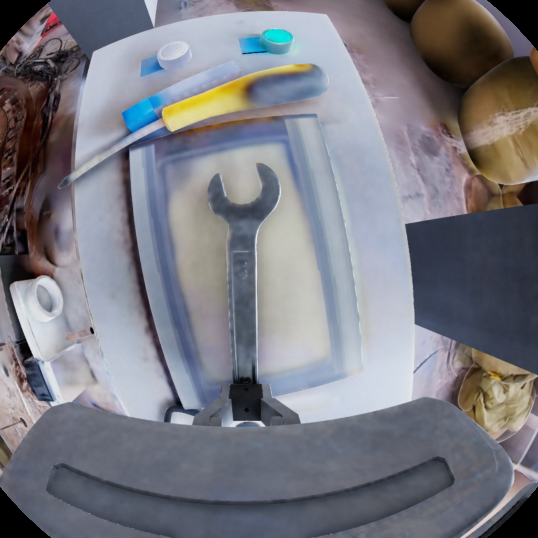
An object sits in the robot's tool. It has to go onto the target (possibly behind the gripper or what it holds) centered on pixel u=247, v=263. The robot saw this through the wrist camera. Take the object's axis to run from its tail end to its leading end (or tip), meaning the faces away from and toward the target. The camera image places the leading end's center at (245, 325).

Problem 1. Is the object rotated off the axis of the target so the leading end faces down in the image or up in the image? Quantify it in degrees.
4 degrees up

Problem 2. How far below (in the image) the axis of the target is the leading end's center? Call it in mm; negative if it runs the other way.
35.0

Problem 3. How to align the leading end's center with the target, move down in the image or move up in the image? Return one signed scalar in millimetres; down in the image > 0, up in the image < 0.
-35.0

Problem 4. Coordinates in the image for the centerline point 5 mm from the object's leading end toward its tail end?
(245, 328)

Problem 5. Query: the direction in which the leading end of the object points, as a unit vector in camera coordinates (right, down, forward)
[-0.08, -0.13, 0.99]

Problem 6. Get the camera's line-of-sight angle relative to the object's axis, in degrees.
21

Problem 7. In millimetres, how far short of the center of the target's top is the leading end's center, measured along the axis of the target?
Hard to tell from nearly end-on: roughly 14 to 30 mm. A look from the side would help.

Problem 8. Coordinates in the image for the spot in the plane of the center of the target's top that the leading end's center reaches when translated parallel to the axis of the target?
(245, 317)

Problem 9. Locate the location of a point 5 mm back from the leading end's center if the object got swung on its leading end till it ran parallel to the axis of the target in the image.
(245, 327)
